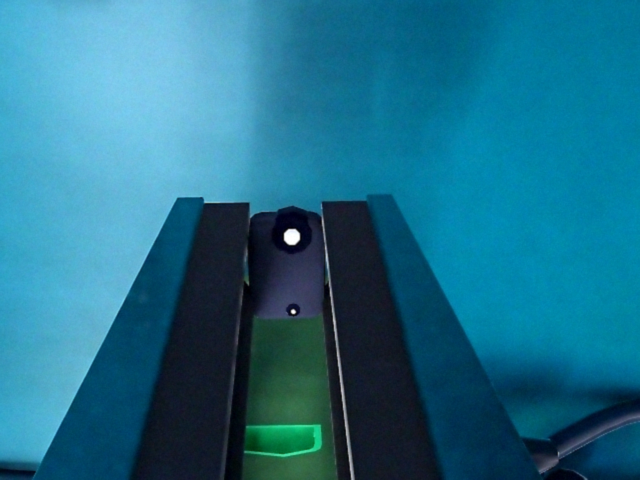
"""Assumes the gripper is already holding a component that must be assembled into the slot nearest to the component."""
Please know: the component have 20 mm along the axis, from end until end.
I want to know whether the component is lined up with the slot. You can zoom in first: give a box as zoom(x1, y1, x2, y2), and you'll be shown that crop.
zoom(150, 100, 530, 480)
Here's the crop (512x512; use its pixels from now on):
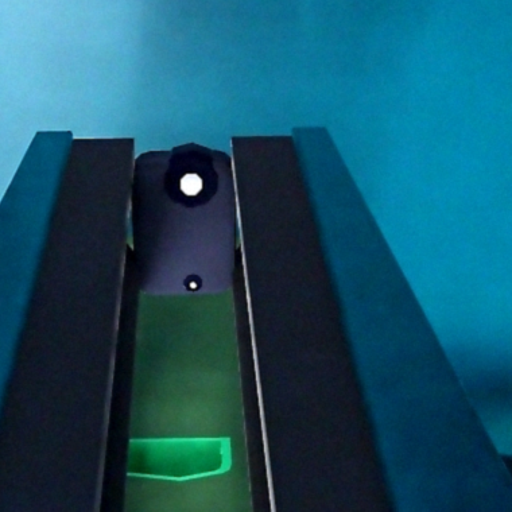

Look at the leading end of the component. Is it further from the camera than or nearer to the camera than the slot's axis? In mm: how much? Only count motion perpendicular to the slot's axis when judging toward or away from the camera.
Further, 2.0 mm

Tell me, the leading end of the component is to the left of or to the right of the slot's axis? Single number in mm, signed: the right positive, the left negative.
+2.0

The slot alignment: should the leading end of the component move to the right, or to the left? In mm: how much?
Left, 2.0 mm

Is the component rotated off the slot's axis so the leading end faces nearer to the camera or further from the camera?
Nearer
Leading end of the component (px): (185, 290)
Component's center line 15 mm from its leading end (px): (184, 182)
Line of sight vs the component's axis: 63 degrees
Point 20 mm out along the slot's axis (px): (170, 359)
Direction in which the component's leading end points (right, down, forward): [0.00, 0.93, 0.36]

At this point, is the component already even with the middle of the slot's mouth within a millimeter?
No
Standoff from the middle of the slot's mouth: 30.4 mm
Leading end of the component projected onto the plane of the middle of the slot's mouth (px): (184, 448)
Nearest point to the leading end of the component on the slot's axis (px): (170, 300)
